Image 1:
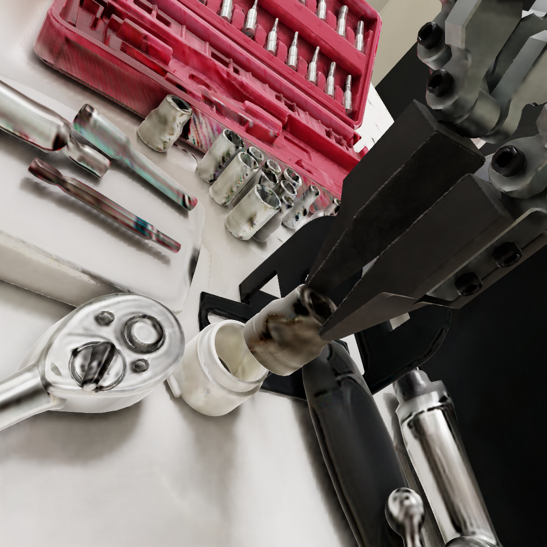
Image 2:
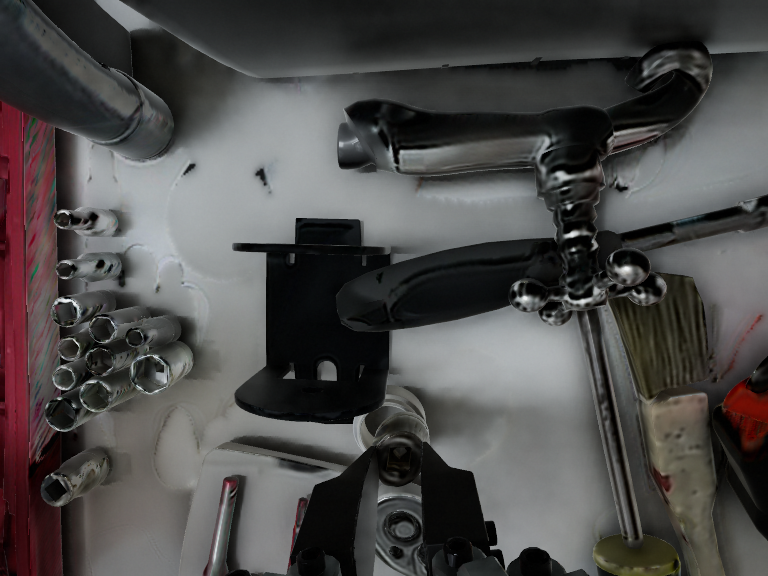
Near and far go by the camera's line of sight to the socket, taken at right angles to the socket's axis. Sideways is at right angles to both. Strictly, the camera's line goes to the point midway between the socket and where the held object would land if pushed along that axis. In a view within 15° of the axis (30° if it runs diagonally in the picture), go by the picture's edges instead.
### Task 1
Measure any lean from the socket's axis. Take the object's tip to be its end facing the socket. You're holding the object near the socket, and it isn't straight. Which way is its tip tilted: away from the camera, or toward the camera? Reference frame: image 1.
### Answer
toward

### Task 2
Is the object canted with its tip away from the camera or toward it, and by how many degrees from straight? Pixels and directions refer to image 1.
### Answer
Tip toward the camera, 2°

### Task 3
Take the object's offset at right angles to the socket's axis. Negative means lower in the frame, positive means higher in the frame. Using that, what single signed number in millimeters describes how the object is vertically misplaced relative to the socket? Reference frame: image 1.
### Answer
-4.7 mm

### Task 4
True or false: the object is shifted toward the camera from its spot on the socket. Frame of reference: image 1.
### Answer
True
